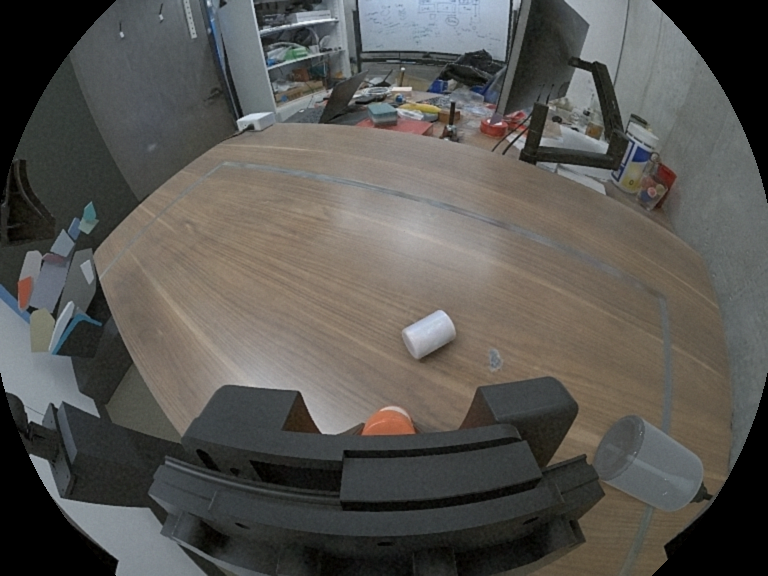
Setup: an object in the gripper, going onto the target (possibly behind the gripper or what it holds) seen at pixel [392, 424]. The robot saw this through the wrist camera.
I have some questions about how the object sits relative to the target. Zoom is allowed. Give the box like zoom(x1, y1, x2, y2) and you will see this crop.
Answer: zoom(340, 390, 450, 500)
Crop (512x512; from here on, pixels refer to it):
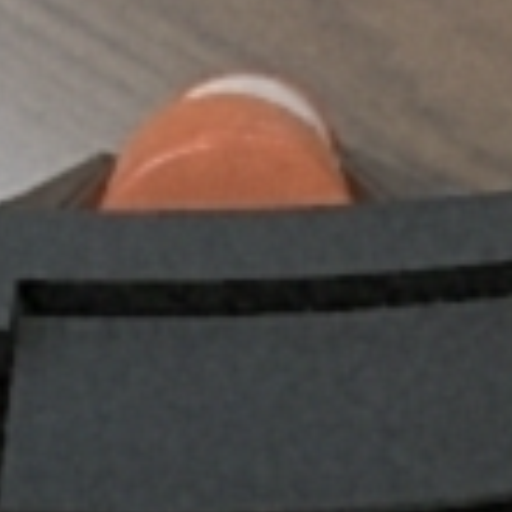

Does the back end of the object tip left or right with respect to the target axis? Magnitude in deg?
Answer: Can't tell exactly from this view: somewhere between 23 degrees left and 18 degrees right. A closer look or another angle would help.

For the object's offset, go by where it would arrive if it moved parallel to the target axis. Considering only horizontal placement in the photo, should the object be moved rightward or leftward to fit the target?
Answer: It should be moved rightward.

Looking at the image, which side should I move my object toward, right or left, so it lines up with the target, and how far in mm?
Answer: Right, 1.4 mm

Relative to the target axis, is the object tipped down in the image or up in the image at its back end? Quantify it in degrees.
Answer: Can't tell exactly from this view: somewhere between 12 degrees up and 29 degrees down. A closer look or another angle would help.

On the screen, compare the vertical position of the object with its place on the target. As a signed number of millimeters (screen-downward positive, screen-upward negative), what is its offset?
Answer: +6.7 mm

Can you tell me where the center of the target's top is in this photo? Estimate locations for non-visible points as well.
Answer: (242, 159)

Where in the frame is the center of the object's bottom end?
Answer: (227, 202)

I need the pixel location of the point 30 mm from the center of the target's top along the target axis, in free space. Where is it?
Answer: (232, 125)

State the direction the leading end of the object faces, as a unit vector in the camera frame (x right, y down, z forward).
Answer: [0.02, 0.29, 0.96]

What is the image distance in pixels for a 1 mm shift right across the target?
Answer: 7.9

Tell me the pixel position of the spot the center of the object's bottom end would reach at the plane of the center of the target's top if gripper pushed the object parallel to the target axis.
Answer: (231, 210)

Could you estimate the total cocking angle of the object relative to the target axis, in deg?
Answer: 19 degrees
